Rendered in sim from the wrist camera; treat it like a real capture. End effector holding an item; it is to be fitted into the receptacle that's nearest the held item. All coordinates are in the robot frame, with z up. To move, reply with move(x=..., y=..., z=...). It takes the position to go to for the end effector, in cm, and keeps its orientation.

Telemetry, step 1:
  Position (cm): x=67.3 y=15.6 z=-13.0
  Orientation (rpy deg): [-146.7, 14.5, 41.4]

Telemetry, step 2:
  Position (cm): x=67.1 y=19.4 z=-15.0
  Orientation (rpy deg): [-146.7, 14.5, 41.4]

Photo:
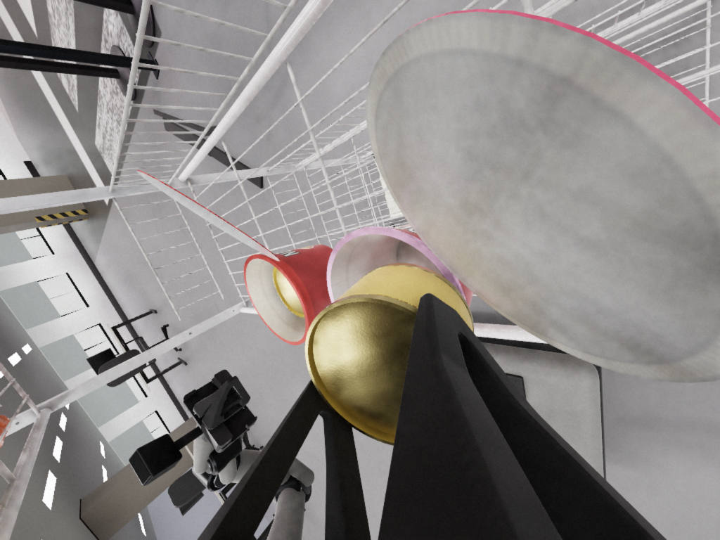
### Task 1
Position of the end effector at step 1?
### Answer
x=67.3 y=15.6 z=-13.0
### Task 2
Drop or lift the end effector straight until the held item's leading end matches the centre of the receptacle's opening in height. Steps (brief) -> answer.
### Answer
Now at x=67.1 y=19.4 z=-15.0
Move by x=0.0 y=0.0 z=-1.4
x: 67.1 + 0.0 = 67.1
y: 19.4 + 0.0 = 19.4
z: -15.0 - 1.4 = -16.4
Final answer: move(x=67.1, y=19.4, z=-16.4)
